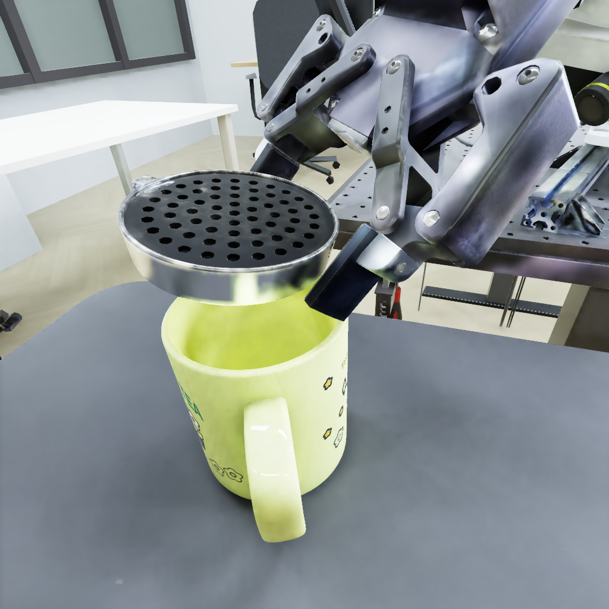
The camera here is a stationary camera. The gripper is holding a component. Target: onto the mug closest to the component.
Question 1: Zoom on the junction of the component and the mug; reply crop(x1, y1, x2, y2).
crop(40, 130, 420, 510)
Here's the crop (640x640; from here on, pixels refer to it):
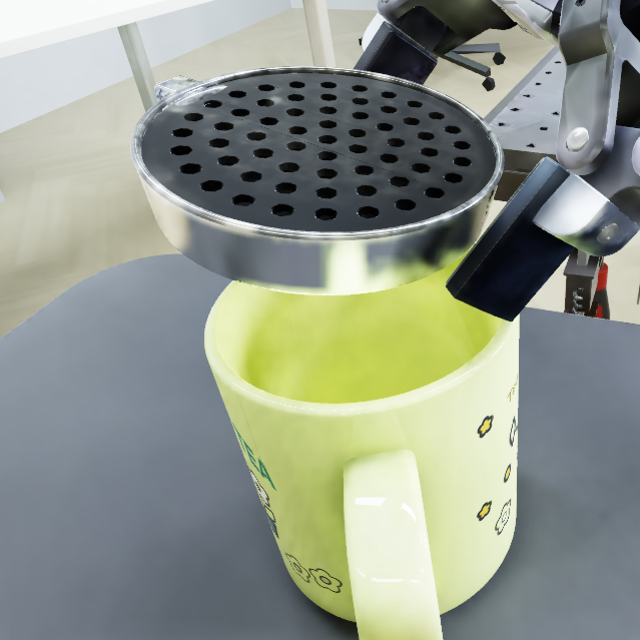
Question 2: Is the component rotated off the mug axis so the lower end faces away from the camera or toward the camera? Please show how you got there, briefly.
If it were straight, the component would be seen about 64° from end-on
It's seen about 59° from end-on
Its upper end leans 64 - 59 = 5° toward the camera, so its lower end points away from the camera
So: away
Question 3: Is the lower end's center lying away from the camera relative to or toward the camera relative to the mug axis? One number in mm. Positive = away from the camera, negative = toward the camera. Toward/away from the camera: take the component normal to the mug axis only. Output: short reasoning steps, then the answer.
Lower end at (327, 195), mug at (363, 298)
Gap along the axis ≈ 25.7 mm
Pushed straight on, it lands at (342, 275)
Its miss has a component of 26.5 px away from the camera
Scale that way ≈ 1.98 px/mm
Offset = 26.5 / 1.98 = 13.4 mm
So: 13.4
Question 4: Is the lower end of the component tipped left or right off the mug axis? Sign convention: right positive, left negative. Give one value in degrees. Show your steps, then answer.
Lower end at (327, 195)
10 mm back along its center line: (328, 162)
If it were straight, that would be at (321, 161)
The difference has a component of 6.2 px right
At about 3.91 px/mm, that's 6.2 / 3.91 = 1.6 mm
Its upper end leans asin(1.6 / 10) = 9° that way, so its lower end points left
So: -9
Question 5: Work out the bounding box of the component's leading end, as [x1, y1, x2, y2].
[154, 125, 485, 297]
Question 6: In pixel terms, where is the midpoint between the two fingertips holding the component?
(376, 243)
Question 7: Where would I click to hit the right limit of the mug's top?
(514, 272)
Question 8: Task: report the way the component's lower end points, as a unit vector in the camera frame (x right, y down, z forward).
[-0.12, 0.77, 0.62]
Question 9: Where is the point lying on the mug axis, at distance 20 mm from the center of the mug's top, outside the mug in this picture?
(353, 235)
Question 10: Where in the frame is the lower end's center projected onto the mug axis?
(350, 216)
